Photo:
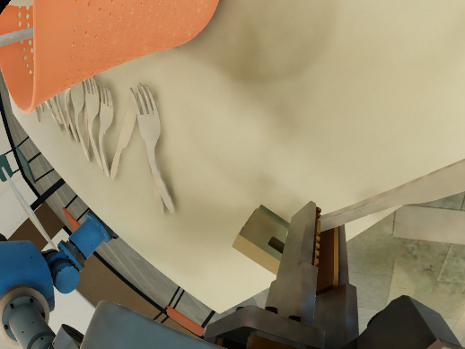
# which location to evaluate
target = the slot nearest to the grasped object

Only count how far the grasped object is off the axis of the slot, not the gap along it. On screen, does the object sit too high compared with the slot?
Yes

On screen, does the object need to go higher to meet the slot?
No

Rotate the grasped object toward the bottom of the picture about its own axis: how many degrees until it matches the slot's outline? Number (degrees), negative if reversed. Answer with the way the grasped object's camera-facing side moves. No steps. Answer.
-18.2

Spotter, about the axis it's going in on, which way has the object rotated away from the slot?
Counterclockwise

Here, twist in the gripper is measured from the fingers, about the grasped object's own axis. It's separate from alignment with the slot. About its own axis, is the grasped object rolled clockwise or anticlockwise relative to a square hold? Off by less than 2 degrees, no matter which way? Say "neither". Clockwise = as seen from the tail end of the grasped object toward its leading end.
anticlockwise

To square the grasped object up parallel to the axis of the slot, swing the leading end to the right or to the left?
right

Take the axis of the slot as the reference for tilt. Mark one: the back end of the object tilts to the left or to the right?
right

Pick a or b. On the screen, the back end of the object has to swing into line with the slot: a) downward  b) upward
b

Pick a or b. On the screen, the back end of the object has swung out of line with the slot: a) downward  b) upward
a
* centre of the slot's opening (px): (279, 246)
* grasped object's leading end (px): (288, 235)
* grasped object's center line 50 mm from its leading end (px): (342, 216)
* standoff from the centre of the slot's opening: 9 mm
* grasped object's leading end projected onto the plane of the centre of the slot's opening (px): (283, 240)
